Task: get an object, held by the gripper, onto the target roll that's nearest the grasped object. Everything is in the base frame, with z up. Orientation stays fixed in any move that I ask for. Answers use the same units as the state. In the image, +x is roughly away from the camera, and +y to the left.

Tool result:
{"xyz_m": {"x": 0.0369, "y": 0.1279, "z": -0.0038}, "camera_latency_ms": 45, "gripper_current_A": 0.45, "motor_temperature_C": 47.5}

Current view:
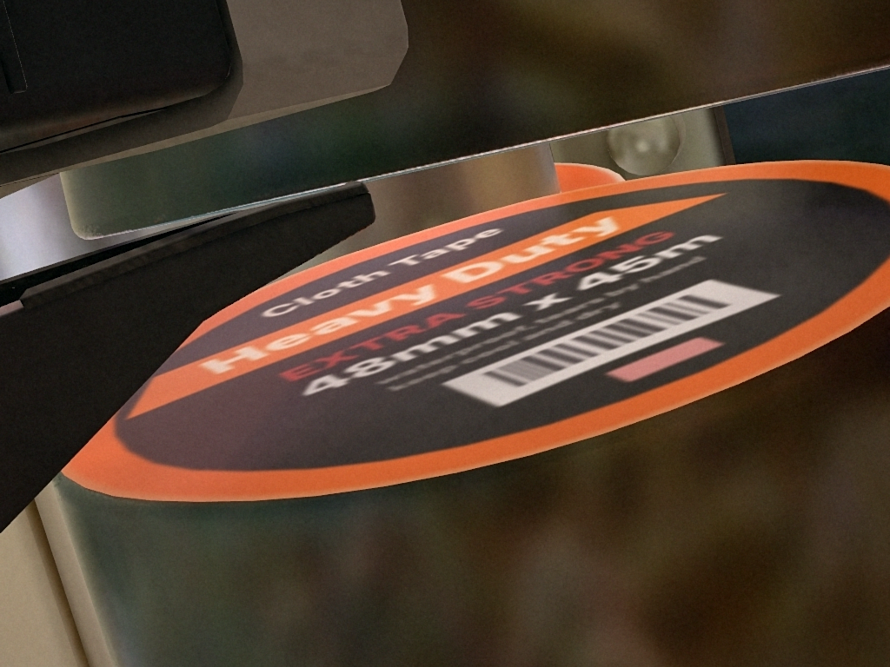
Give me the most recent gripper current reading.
0.45 A

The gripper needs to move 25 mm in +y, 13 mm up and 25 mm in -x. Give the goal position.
{"x": 0.0119, "y": 0.1529, "z": 0.0092}

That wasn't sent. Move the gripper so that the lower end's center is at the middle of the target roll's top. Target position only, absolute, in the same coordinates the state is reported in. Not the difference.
{"x": 0.0469, "y": 0.1406, "z": -0.0253}
